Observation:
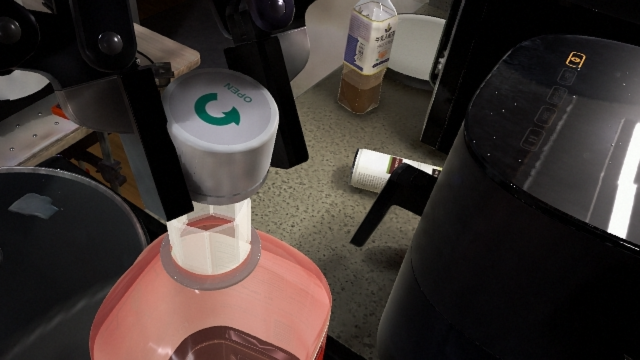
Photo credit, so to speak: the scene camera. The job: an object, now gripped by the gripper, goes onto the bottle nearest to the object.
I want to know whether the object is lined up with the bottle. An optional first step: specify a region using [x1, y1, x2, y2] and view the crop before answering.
[110, 70, 320, 280]
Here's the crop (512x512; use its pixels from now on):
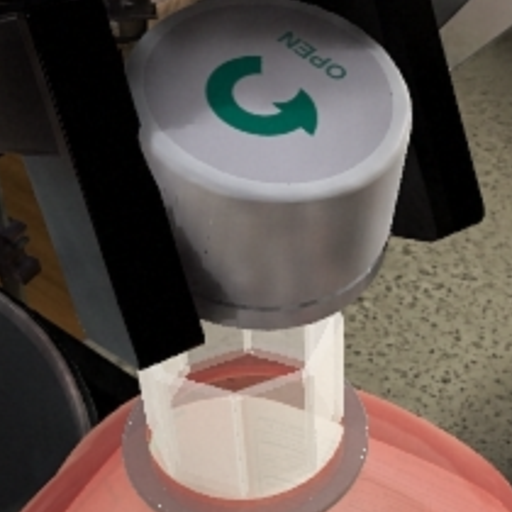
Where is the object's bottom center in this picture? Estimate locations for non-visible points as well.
(256, 222)
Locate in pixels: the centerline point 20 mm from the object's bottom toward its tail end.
(269, 108)
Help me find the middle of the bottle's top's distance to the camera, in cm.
15.8 cm
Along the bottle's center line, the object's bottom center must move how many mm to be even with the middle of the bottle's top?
13.8 mm
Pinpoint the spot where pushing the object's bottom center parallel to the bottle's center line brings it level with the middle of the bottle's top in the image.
(261, 302)
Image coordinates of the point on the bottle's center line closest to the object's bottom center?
(230, 240)
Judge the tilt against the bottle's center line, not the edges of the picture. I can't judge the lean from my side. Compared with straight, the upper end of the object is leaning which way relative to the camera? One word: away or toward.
toward
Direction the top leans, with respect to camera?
Toward the camera.
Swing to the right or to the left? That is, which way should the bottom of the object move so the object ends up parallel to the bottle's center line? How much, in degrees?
right, 5 degrees
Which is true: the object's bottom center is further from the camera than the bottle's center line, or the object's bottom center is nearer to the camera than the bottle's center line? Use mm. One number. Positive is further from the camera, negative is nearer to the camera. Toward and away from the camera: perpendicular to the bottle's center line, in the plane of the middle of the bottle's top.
2.9
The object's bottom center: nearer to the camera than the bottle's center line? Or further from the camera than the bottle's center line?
further
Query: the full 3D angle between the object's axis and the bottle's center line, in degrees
11 degrees
